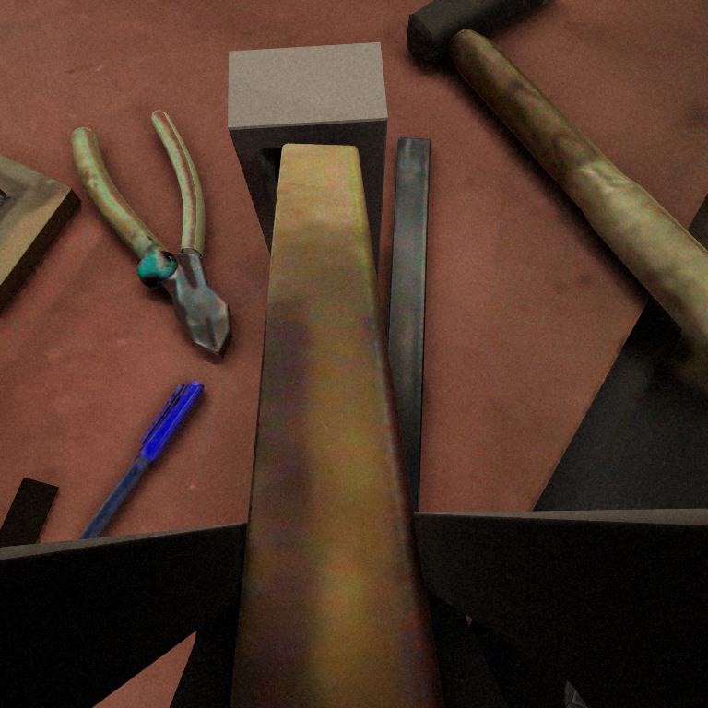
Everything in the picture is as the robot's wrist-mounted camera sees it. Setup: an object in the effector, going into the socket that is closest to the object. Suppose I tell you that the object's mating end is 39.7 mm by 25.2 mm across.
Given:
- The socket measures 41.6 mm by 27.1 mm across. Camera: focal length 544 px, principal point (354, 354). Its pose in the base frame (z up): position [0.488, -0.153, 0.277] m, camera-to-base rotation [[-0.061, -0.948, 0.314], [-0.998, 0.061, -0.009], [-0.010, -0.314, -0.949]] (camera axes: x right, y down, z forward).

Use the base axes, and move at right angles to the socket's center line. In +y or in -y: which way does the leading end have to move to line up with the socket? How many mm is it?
7 mm +y

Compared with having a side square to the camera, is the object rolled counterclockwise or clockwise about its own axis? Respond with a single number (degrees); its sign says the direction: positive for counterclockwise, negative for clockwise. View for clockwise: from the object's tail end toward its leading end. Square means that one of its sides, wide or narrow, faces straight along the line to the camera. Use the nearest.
-2

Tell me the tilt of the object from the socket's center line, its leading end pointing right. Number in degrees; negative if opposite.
+1

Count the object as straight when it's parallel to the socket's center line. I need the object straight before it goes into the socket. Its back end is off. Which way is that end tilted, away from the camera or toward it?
Toward the camera.

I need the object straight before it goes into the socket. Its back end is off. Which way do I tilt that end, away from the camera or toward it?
Away from the camera.

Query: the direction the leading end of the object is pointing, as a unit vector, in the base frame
[0.88, 0.01, -0.48]

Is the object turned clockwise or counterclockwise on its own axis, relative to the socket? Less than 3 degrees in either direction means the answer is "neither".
Clockwise

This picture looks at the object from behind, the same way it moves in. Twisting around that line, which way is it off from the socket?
Clockwise.

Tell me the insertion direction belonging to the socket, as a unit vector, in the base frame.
[1.00, 0.00, 0.00]

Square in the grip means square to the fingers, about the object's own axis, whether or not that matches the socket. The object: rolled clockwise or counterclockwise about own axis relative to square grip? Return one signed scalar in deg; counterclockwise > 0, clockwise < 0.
-3

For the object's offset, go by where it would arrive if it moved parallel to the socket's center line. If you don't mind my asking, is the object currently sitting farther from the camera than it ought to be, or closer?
closer

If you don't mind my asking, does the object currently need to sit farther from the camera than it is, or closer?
farther

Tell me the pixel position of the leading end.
(319, 198)

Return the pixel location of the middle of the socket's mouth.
(302, 182)

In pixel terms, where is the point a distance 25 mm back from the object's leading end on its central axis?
(320, 236)

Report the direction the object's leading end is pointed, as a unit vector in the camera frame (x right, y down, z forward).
[-0.06, -0.68, 0.73]

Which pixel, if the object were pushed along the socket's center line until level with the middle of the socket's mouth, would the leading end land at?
(317, 152)

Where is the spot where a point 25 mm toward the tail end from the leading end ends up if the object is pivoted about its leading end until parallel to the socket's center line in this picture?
(322, 262)

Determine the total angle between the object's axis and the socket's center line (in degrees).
29

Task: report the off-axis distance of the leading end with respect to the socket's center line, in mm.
18
